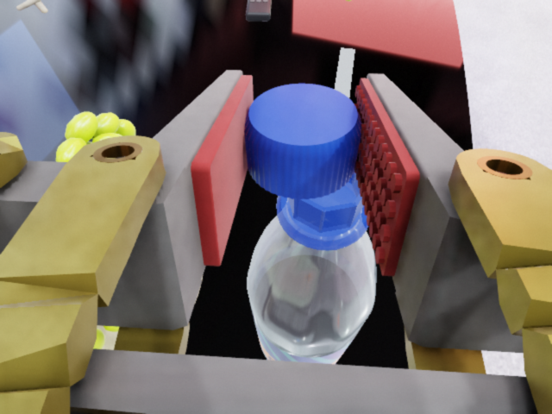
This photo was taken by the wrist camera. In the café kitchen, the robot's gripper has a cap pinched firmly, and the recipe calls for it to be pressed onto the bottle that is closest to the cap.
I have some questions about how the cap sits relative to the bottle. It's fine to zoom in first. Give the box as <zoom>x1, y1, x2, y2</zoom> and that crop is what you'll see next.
<zoom>170, 20, 440, 290</zoom>
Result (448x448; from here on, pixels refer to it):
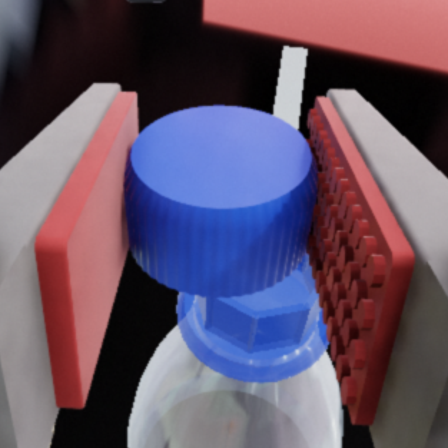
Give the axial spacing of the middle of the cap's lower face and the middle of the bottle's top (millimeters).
6.8
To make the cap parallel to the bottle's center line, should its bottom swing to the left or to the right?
Left
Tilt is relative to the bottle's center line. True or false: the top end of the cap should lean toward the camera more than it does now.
True
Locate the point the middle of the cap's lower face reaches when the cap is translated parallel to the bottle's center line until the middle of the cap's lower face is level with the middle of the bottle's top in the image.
(215, 257)
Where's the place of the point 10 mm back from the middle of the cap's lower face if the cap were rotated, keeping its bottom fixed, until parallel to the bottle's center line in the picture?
(219, 192)
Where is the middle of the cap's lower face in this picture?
(217, 233)
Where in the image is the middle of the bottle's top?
(264, 259)
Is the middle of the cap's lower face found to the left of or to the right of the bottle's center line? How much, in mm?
8.7 mm left
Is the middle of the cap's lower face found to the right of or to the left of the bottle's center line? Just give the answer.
Left
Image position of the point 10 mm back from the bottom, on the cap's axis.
(219, 184)
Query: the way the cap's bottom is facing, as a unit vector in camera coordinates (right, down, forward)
[0.02, 0.67, 0.74]
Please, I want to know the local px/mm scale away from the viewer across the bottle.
4.5
